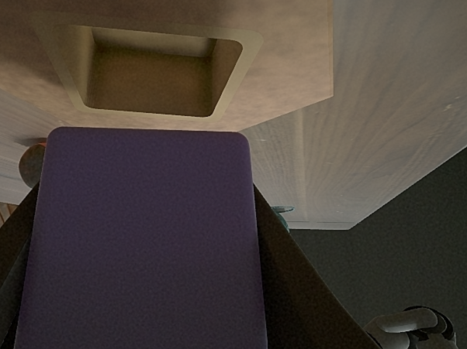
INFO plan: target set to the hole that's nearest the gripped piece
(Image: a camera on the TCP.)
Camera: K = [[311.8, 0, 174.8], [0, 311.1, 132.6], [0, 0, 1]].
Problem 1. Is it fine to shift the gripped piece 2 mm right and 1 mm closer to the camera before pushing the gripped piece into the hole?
Not yet. That move goes the wrong way. Tilt the gripped piece's rear end 3.0° left, pivoting on its leading end. Shift the gripped piece 2 mm left and 1 mm closer to the camera. Then push it straight in.
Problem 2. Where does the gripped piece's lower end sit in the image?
(150, 154)
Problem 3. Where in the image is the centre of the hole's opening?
(148, 81)
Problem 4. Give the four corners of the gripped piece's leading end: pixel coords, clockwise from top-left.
(47, 121), (249, 128), (211, 174), (85, 171)
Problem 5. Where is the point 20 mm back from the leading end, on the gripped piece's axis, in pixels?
(147, 234)
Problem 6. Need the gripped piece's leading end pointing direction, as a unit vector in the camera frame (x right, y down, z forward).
[0.00, -0.93, 0.36]
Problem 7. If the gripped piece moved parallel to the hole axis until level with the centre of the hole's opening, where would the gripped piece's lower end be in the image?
(156, 84)
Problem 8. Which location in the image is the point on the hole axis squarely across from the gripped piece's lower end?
(142, 152)
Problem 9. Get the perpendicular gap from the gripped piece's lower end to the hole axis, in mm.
2
